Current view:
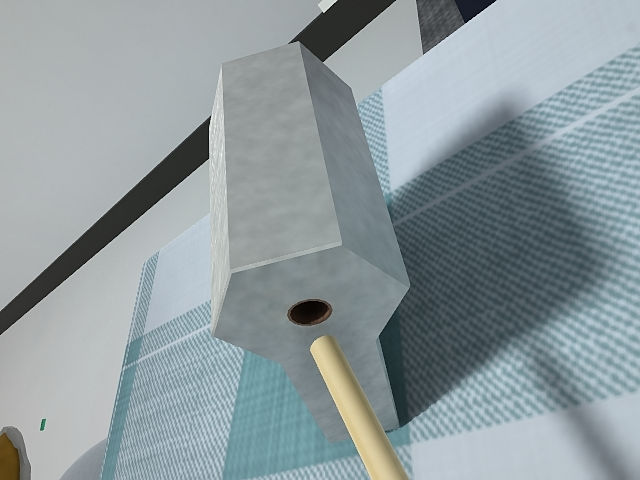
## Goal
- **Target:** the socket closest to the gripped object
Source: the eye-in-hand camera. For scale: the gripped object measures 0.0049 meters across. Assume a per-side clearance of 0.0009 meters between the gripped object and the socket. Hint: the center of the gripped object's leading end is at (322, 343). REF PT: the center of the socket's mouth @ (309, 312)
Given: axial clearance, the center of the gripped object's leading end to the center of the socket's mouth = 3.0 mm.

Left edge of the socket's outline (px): (290, 315)
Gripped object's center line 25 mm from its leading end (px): (387, 473)
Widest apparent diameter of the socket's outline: 40 px
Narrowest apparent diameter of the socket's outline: 23 px
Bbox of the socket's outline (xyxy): [290, 300, 329, 324]
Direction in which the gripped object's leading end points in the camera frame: [-0.38, -0.64, 0.67]
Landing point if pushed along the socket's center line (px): (319, 328)
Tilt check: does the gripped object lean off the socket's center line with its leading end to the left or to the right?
Left
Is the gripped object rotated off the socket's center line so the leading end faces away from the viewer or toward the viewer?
Away
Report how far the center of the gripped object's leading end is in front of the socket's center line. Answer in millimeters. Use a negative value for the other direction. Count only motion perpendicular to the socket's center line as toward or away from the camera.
-5.4
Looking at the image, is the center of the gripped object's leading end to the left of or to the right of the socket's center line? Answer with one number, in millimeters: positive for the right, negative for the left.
1.3
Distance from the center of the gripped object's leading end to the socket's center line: 5.5 mm
